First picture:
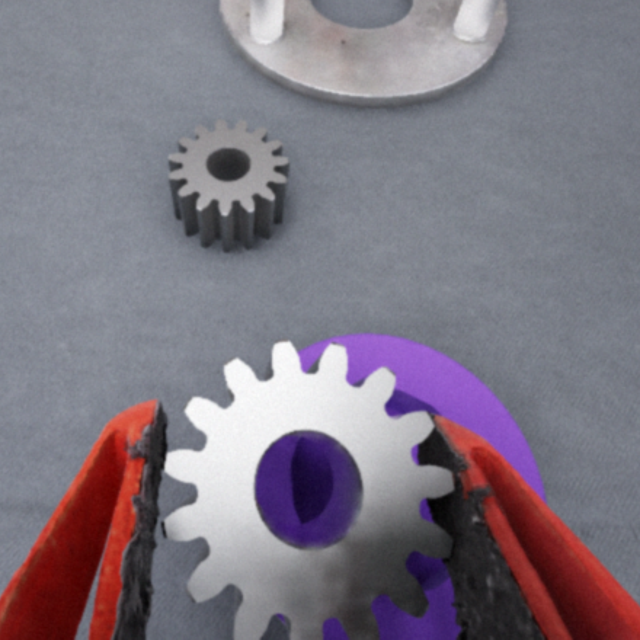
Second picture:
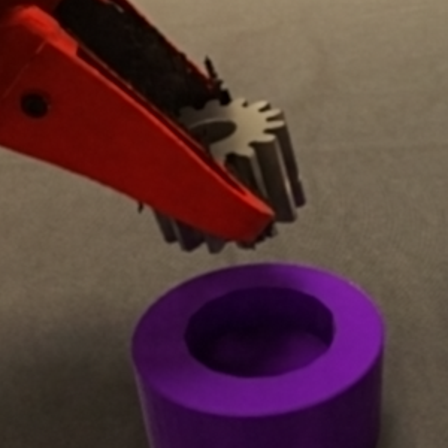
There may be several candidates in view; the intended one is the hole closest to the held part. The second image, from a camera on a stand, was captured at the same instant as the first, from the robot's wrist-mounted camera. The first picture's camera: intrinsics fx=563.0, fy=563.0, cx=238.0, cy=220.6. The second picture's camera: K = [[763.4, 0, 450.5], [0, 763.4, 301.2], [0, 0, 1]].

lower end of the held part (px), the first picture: x=292, y=478
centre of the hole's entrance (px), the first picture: x=385, y=481
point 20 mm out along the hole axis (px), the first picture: x=406, y=465
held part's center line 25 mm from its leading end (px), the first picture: x=307, y=487
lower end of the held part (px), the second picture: x=233, y=211
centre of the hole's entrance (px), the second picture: x=261, y=328
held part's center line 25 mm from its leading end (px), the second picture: x=208, y=134
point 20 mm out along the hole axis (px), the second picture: x=257, y=271
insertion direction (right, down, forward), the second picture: [-0.08, 0.81, 0.58]
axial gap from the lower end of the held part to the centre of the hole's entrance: 26.3 mm
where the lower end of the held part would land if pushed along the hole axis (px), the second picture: x=240, y=285
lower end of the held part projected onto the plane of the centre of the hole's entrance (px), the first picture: x=284, y=497
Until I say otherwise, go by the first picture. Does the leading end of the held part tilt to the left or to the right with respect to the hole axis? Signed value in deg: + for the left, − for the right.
0.5
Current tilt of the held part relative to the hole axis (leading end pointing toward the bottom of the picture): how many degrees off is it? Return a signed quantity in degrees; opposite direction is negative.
-10.8
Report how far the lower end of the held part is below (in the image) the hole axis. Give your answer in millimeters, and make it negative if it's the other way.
3.3
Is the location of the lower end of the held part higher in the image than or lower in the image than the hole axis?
lower
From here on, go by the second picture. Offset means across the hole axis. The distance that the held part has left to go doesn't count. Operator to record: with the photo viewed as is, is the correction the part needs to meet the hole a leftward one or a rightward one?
Rightward
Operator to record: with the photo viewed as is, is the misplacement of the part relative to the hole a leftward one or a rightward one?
Leftward
